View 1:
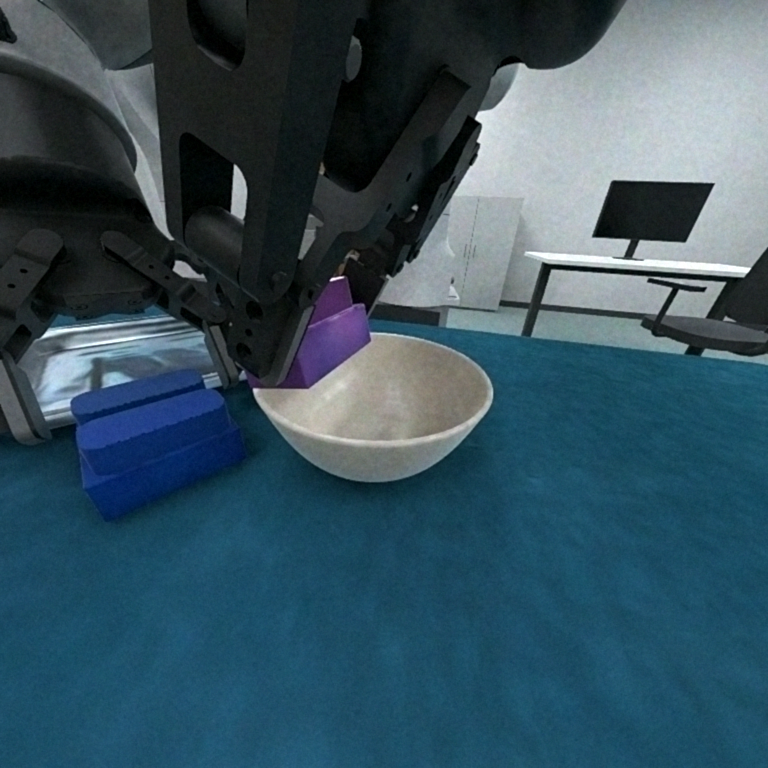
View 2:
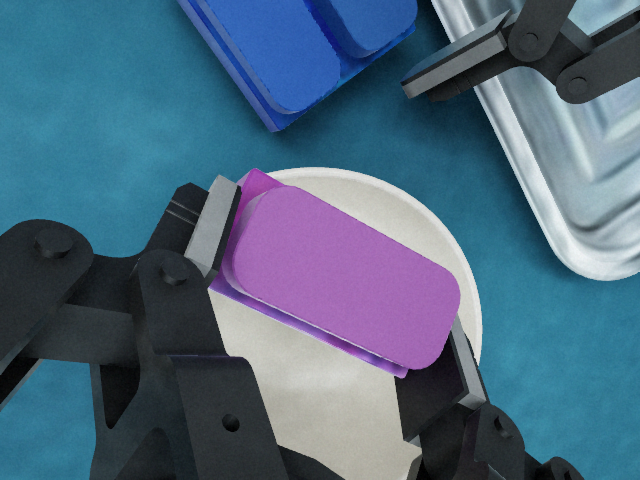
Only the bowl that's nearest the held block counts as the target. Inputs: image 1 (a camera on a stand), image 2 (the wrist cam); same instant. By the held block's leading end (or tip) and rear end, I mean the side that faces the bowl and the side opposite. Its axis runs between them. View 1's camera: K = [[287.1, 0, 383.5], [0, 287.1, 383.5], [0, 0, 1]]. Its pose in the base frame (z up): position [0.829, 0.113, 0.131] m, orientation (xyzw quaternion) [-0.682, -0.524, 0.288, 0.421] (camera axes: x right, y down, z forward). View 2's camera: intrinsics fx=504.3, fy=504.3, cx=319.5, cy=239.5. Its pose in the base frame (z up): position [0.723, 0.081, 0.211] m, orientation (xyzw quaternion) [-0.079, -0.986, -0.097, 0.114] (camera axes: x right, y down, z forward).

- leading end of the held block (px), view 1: [319, 362]
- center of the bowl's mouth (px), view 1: [375, 369]
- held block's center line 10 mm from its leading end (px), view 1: [314, 343]
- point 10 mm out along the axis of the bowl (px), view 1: [376, 351]
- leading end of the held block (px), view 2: [306, 277]
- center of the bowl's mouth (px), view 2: [314, 358]
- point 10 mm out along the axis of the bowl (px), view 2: [321, 371]
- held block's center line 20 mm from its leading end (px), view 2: [332, 279]
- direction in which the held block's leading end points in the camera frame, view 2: [-0.36, 0.04, 0.93]
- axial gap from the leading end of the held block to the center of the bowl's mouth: 6.0 mm
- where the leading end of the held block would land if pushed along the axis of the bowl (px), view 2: [302, 272]
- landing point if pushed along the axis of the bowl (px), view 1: [320, 373]
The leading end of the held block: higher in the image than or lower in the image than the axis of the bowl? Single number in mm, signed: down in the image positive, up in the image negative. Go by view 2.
-28.2
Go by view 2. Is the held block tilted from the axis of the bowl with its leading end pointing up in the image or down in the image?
down
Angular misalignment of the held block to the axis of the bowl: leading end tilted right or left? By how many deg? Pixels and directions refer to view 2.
7° left
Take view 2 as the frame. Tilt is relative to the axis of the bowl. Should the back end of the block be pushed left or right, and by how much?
Left, 7°
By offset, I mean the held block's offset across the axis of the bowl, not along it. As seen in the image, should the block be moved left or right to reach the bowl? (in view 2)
Right
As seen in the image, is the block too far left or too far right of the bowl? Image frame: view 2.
Too far left
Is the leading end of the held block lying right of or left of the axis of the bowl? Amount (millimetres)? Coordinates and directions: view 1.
28.1 mm left
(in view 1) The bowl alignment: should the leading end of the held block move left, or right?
right
